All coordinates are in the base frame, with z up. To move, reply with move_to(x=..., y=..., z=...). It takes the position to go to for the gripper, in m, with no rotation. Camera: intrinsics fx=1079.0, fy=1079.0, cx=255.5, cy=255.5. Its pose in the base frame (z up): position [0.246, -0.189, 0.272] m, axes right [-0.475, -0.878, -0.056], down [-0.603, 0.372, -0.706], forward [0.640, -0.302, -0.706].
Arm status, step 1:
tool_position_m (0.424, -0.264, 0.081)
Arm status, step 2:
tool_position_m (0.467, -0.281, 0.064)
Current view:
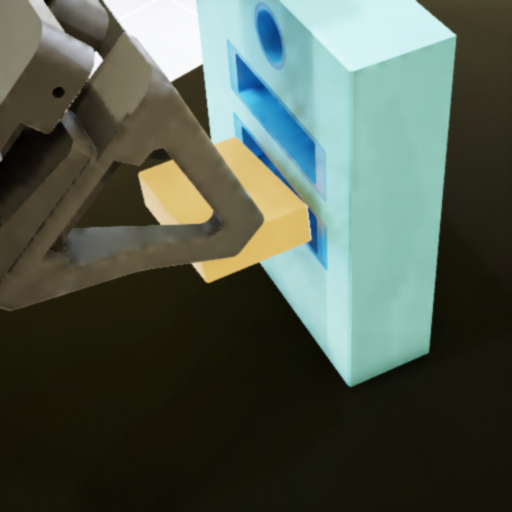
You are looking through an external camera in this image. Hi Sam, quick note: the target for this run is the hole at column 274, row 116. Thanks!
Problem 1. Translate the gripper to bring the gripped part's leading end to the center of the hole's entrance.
move_to(x=0.471, y=-0.285, z=0.086)
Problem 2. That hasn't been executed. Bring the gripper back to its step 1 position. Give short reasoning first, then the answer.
Now at (0.467, -0.281, 0.064)
Move by (-0.043, 0.017, 0.017)
x: 0.467 - 0.043 = 0.424
y: -0.281 + 0.017 = -0.264
z: 0.064 + 0.017 = 0.081
Answer: move_to(x=0.424, y=-0.264, z=0.081)
